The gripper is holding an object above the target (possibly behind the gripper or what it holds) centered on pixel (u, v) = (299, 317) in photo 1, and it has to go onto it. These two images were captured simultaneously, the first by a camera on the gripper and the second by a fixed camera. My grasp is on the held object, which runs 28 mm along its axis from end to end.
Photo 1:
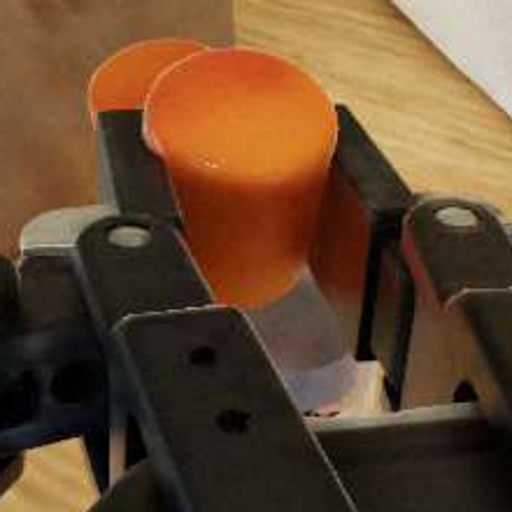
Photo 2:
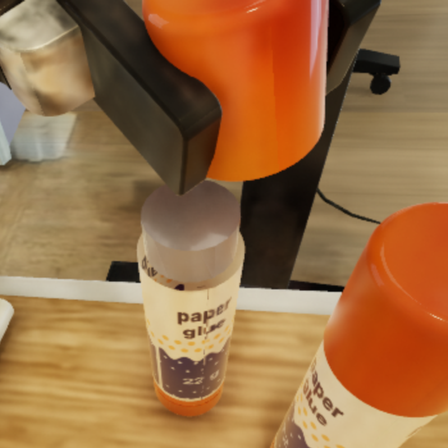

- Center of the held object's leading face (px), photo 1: (222, 241)
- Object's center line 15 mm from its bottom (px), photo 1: (233, 173)
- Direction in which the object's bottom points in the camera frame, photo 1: [0.02, 0.73, 0.69]
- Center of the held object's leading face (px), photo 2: (247, 130)
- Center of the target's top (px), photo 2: (190, 212)
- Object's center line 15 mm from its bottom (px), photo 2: (238, 55)
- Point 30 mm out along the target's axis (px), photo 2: (191, 79)
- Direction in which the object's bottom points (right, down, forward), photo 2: [0.30, 0.51, 0.81]
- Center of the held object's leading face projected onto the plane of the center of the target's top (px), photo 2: (238, 199)
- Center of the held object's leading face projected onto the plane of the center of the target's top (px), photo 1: (231, 313)

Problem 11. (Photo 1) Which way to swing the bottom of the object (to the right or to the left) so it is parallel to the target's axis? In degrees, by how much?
11.2° right

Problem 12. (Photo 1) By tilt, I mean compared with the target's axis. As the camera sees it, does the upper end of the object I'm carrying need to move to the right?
No

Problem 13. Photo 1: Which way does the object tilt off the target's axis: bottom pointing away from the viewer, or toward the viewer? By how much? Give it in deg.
4.1° away

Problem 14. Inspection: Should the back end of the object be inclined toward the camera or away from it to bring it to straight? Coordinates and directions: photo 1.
The back end should be inclined 4.1° away from the camera.

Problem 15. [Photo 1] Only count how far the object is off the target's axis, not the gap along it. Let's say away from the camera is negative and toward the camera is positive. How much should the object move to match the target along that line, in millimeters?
+2.1 mm

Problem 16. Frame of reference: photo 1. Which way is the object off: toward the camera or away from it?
Away from the camera, 2.1 mm.

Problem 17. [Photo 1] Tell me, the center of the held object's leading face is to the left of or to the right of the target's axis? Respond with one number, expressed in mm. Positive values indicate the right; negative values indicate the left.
-10.8

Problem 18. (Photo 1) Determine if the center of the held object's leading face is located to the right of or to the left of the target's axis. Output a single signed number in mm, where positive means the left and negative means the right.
10.8
